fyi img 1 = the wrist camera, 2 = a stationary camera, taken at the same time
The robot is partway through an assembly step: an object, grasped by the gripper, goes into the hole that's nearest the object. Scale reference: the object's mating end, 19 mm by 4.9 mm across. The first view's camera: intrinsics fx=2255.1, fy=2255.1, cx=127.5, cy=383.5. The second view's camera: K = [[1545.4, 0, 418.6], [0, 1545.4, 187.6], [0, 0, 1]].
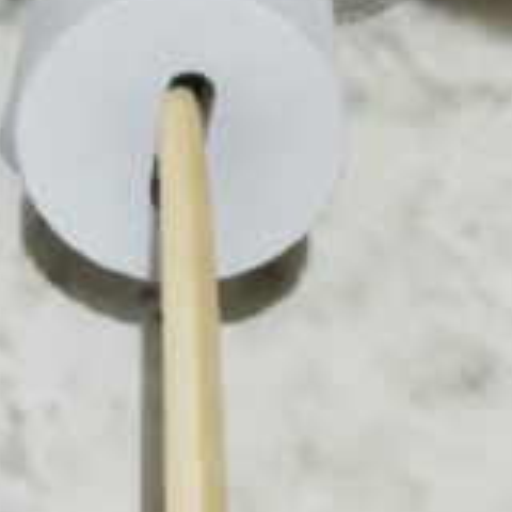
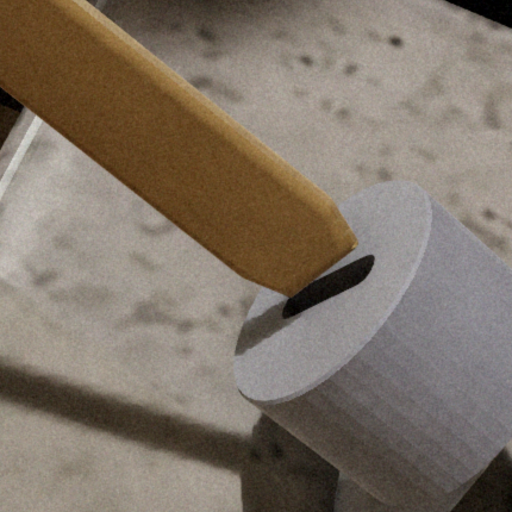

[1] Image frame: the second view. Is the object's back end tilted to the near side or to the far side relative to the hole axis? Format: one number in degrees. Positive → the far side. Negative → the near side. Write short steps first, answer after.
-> Leading end at (325, 269)
30 mm back along its center line: (173, 143)
If it were straight, that would be at (173, 143)
The difference has a component of 0.4 px to the far side
At about 2.17 px/mm, that's 0.4 / 2.17 = 0.2 mm
Its back end leans asin(0.2 / 30) = 0° that way
So: 0

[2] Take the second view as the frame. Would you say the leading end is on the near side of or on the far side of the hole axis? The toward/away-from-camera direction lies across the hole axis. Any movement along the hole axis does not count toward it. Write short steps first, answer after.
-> The second view: leading end at (325, 269), hole at (327, 286)
The first view: leading end at (185, 137), hole at (181, 144)
Let g be the gap along the axis, d the offset away from the second view's camera, and s the offset downward in the second view
s ≈ -1.7 mm
In the second view it looks 1.8 mm out along the axis: 0.91 g + 0.42 d = 1.8
In the first view it looks 0.5 mm across the axis (right is positive): -0.79 d + 0.61 s = 0.5
Solving: g = 2.9 mm, d = -1.9 mm
So: Near side

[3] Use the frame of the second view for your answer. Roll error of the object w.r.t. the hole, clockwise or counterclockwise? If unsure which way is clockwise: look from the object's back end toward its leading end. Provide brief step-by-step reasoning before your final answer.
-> Across its leading end, its midline runs from (290, 296) to (361, 242)
Matched to the hole, that would run from (292, 286) to (359, 252)
So it's rolled about 16° counterclockwise
So: Counterclockwise

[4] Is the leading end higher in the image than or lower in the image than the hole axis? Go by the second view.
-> Higher
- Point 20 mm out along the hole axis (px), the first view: (181, 229)
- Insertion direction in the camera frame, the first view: [0.02, -0.57, 0.82]
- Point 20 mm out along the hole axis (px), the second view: (229, 205)
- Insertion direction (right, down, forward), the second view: [0.67, 0.61, 0.43]
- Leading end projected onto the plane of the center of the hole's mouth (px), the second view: (339, 281)
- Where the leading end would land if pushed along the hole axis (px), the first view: (185, 126)

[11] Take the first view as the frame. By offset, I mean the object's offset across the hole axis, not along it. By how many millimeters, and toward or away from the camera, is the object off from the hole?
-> 2.5 mm toward the camera.

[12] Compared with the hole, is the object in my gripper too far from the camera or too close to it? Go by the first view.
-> It's too close to the camera.
